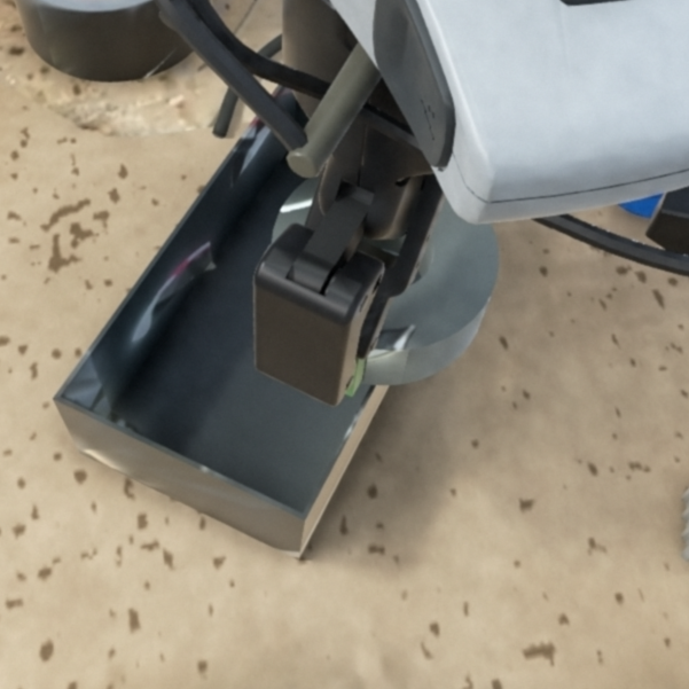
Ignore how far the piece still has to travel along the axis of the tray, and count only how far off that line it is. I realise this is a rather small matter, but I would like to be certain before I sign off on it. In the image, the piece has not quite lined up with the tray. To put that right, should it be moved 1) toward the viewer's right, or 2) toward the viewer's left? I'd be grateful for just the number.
2
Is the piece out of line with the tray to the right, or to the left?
right
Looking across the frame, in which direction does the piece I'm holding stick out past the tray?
To the right.
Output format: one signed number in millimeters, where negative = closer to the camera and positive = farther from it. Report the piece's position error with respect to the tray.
-11.6
